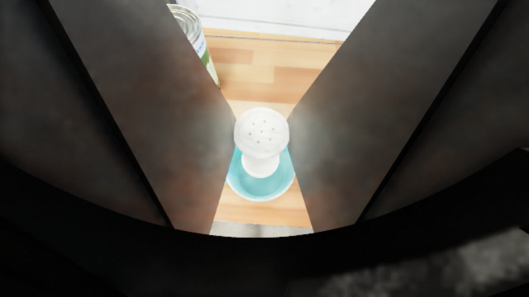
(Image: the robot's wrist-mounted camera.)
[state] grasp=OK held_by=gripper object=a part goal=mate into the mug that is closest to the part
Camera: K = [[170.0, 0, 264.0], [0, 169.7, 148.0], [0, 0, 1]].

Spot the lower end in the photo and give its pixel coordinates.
(260, 159)
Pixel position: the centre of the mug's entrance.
(260, 163)
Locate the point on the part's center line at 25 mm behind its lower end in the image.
(260, 148)
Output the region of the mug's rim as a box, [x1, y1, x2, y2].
[225, 133, 294, 199]
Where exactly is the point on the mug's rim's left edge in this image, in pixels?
(225, 164)
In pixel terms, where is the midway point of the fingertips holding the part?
(259, 126)
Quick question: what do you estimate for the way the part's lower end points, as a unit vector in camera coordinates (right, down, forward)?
[-0.03, 0.36, 0.93]
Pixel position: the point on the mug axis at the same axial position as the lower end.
(260, 162)
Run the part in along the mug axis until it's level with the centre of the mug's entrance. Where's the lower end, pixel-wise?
(260, 160)
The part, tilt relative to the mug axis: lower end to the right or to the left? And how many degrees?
1 degree left
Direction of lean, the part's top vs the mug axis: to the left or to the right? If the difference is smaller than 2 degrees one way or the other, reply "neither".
neither
